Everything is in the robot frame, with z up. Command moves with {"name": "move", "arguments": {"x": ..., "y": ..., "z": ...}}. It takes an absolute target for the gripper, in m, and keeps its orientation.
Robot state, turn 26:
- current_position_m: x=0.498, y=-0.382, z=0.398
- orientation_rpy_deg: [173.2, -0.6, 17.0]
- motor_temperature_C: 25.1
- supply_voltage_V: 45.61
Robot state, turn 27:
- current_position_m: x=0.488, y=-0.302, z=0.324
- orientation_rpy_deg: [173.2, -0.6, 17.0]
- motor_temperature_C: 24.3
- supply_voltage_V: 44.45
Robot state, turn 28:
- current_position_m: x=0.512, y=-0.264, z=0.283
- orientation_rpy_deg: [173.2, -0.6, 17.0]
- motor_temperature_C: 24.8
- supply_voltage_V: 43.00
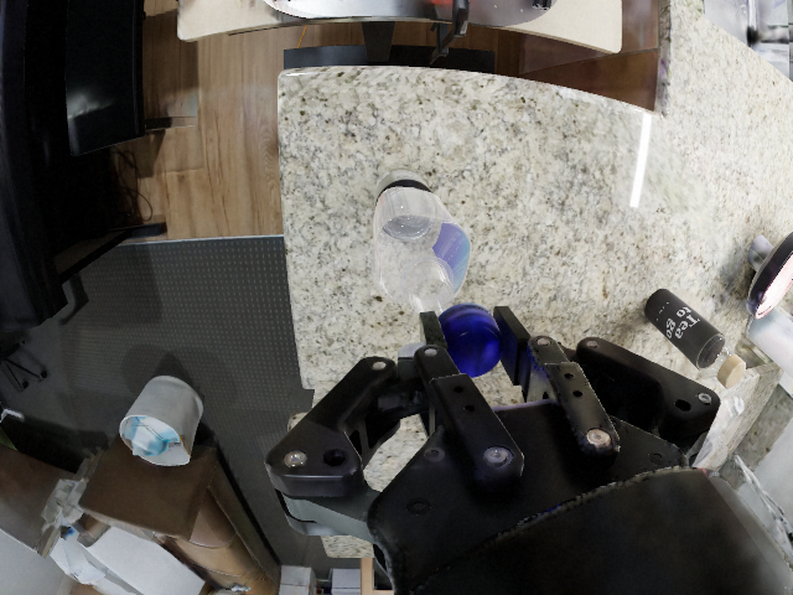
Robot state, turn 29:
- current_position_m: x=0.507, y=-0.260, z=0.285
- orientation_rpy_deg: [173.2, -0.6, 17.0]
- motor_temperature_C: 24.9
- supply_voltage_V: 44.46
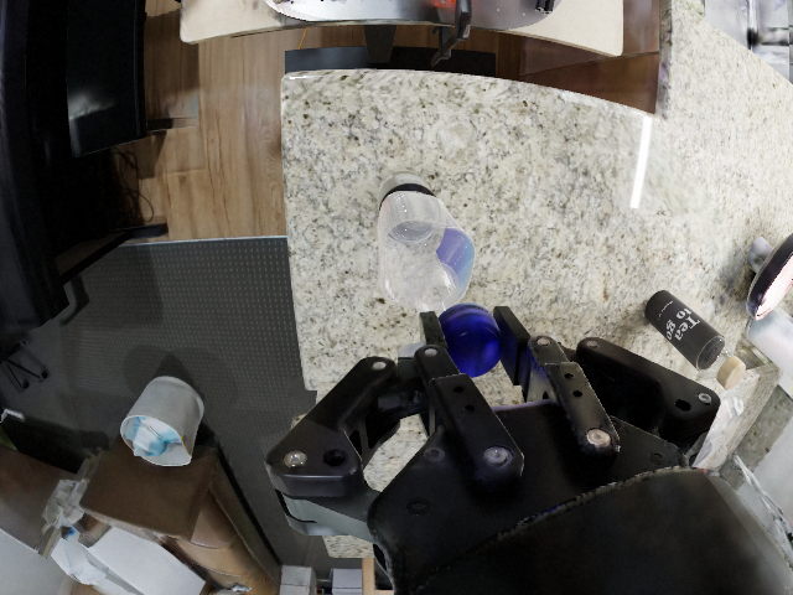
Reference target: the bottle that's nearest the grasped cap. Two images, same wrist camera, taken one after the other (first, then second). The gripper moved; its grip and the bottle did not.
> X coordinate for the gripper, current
0.507 m
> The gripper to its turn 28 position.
{"name": "move", "arguments": {"x": 0.512, "y": -0.264, "z": 0.283}}
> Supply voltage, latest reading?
44.46 V
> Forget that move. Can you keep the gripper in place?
{"name": "move", "arguments": {"x": 0.507, "y": -0.260, "z": 0.285}}
